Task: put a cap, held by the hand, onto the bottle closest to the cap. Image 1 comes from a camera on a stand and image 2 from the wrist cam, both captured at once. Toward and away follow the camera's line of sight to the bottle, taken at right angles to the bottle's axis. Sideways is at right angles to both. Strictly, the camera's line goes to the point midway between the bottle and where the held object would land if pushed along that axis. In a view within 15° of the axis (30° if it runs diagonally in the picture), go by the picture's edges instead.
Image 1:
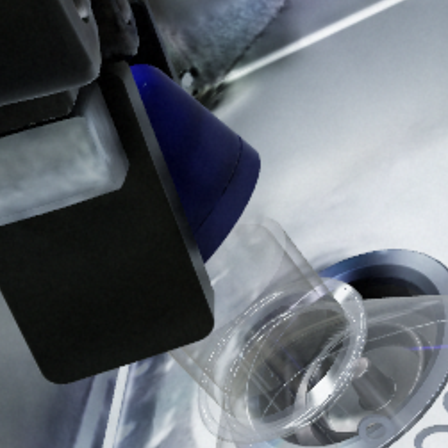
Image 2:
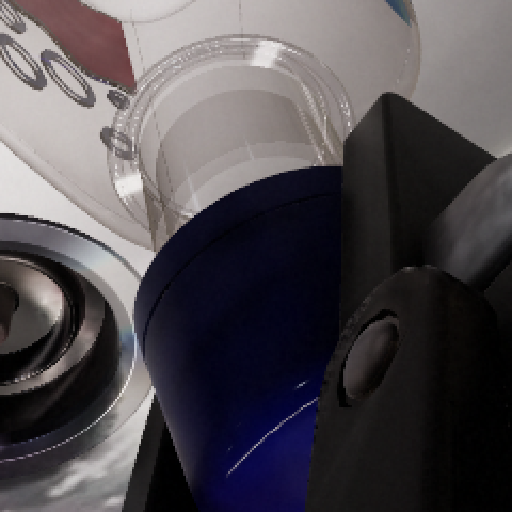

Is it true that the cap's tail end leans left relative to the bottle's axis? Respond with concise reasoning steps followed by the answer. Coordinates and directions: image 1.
Leading end at (185, 229)
10 mm back along its center line: (132, 189)
If it were straight, that would be at (145, 182)
The difference has a component of 14.0 px left
At about 7.39 px/mm, that's 14.0 / 7.39 = 1.9 mm
Its tail end leans asin(1.9 / 10) = 11° that way, so its leading end points right
Answer: Yes
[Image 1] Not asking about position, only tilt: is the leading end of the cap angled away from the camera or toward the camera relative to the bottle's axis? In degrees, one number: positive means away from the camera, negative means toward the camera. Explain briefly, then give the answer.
If it were straight, the cap would be seen about 61° from end-on
It's seen about 71° from end-on
Its tail end leans 71 - 61 = 10° away from the camera, so its leading end points toward the camera
Answer: -10
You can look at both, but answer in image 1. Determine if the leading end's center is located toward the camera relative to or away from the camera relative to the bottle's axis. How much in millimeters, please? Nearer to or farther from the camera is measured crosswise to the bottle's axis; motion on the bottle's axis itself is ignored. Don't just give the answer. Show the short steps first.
Image 1: leading end at (185, 229), bottle at (214, 275)
Image 2: leading end at (285, 281), bottle at (269, 240)
Let g be the gap along the axis, d the offset away from image 1's camera, and s the offset to the right in image 1
s ≈ 1.0 mm
In image 1 it looks 7.9 mm out along the axis: 0.85 g + 0.53 d = 7.9
In image 2 it looks 0.1 mm across the axis (right is positive): -0.5 d - 0.87 s = 0.1
Solving: g = 10.5 mm, d = -1.9 mm
Answer: Toward, 1.9 mm
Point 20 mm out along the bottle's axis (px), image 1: (138, 186)
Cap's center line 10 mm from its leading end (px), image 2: (321, 355)
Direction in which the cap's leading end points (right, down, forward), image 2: [-0.42, -0.65, 0.63]
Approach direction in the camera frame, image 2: [-0.30, -0.51, 0.80]
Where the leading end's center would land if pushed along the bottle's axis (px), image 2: (264, 224)
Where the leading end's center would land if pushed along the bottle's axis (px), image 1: (224, 275)
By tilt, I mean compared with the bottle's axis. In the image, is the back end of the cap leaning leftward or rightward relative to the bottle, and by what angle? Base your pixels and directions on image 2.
Rightward, 5°
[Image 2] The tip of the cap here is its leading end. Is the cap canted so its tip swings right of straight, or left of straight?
Left
